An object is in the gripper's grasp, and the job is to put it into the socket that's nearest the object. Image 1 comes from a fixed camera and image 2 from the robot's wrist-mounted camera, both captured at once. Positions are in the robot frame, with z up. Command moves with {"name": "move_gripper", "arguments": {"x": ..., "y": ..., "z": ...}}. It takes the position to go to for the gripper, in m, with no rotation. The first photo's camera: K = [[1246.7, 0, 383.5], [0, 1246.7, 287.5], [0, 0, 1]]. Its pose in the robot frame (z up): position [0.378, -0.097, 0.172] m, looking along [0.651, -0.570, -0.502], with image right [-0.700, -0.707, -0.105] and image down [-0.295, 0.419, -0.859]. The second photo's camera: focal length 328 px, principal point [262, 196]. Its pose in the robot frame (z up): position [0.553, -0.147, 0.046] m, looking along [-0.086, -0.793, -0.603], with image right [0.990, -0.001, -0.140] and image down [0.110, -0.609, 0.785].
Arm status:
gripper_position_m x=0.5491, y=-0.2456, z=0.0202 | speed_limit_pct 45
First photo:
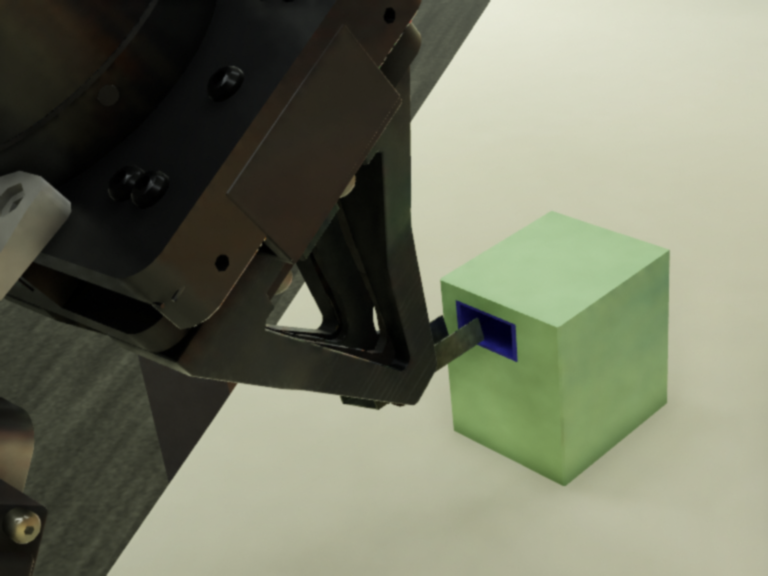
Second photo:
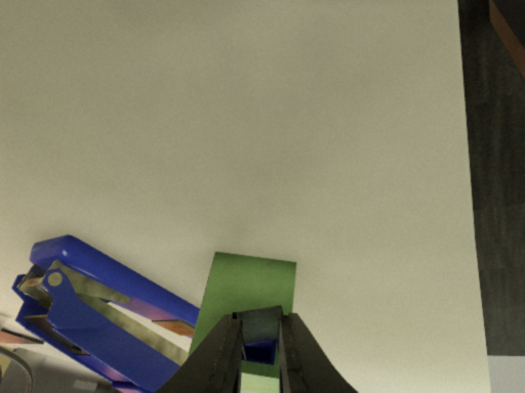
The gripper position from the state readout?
x=0.5491, y=-0.2456, z=0.0202
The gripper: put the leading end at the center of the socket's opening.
{"name": "move_gripper", "arguments": {"x": 0.5449, "y": -0.2489, "z": 0.0191}}
